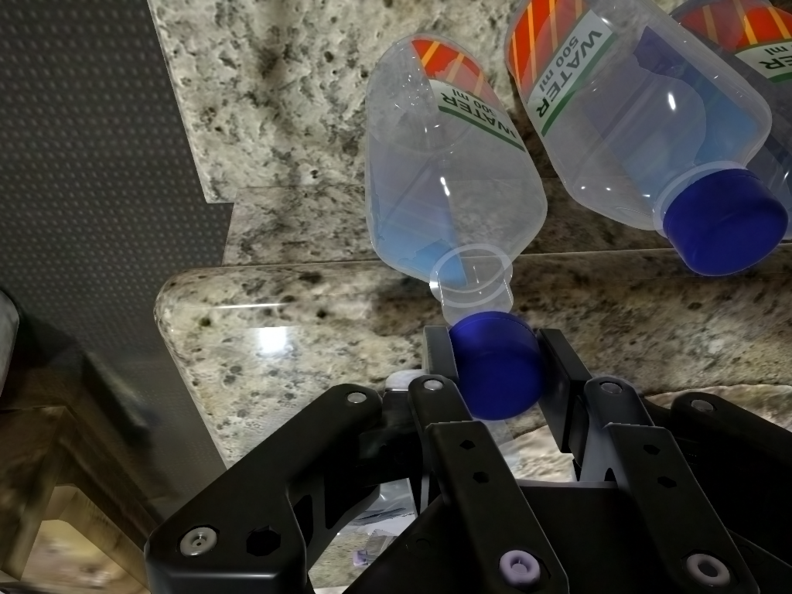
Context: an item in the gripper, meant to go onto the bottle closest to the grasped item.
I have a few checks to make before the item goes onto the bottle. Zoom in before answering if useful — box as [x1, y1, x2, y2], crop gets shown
[400, 260, 590, 450]
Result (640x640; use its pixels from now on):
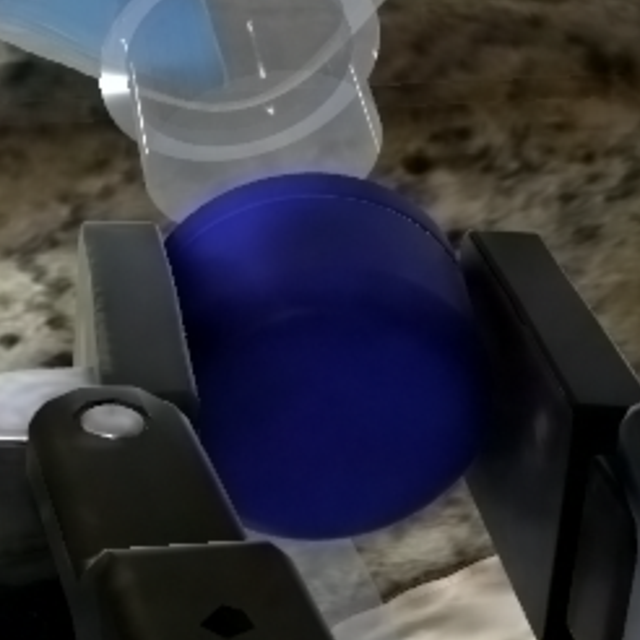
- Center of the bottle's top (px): (262, 157)
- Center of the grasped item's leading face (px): (299, 305)
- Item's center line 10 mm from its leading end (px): (313, 369)
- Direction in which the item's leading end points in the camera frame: [0.02, -0.50, 0.86]
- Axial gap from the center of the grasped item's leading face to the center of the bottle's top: 19.3 mm
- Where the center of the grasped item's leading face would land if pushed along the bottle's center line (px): (260, 157)
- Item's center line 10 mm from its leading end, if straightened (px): (321, 390)
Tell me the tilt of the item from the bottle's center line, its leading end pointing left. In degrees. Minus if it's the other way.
-1.2
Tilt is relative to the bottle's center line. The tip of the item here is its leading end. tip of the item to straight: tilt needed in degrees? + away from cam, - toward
-17.8°
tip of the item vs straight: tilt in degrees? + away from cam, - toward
+17.8°
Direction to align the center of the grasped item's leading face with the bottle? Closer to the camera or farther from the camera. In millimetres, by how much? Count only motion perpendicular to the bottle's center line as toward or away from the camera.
0.1 mm farther
